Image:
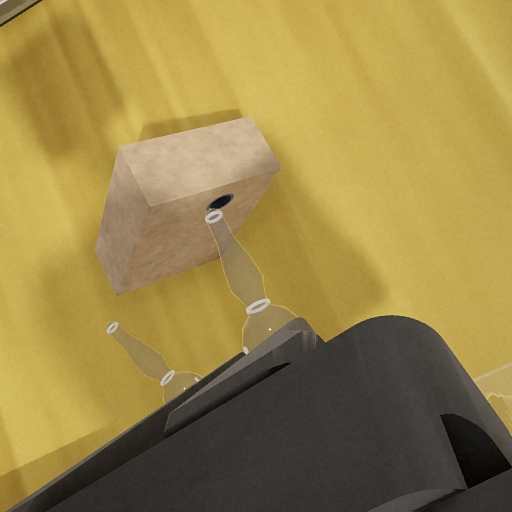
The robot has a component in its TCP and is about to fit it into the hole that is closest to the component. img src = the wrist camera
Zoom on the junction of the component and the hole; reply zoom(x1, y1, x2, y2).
zoom(150, 180, 280, 310)
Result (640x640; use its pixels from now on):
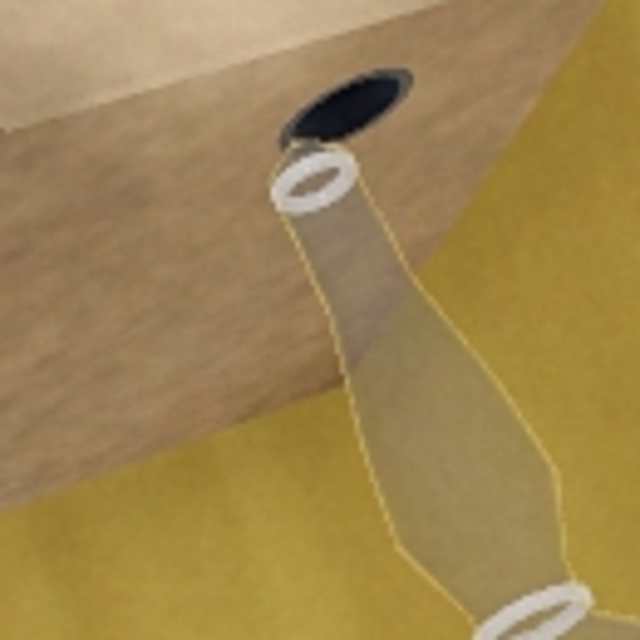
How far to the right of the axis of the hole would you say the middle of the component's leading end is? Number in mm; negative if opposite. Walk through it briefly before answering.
Leading end at (293,140), hole at (346,111)
Gap along the axis ≈ 1.1 mm
Pushed straight in, it lands at (284,124)
Its miss has a component of 59.8 px to the left
Scale that way ≈ 17.34 px/mm
Offset = 59.8 / 17.34 = 3.4 mm
So: -3.4
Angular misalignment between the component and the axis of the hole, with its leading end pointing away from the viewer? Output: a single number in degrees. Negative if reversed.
8
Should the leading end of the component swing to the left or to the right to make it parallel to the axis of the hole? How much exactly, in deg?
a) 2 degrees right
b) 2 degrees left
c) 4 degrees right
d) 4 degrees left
b
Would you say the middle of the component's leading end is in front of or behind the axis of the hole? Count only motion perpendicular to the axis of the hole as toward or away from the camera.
in front
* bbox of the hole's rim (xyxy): [291, 75, 400, 146]
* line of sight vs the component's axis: 61 degrees
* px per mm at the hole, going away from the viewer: 6.1
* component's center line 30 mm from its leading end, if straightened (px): (543,596)
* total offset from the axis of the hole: 4.6 mm
